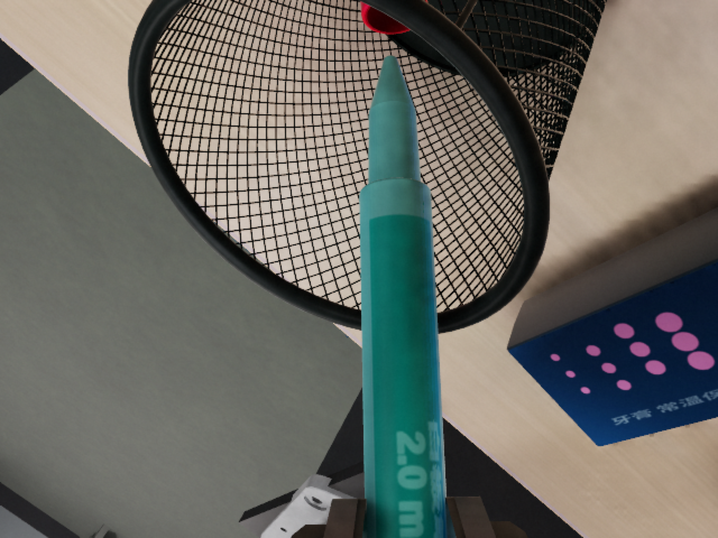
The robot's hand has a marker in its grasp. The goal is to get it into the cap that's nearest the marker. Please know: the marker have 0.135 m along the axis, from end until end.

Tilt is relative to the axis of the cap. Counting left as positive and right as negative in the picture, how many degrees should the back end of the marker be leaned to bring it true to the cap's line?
-4.0°

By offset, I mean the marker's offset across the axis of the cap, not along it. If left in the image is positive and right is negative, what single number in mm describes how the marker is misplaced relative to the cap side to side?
+2.4 mm

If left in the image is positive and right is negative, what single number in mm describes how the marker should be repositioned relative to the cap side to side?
-2.4 mm

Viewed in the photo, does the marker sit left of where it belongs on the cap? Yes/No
Yes
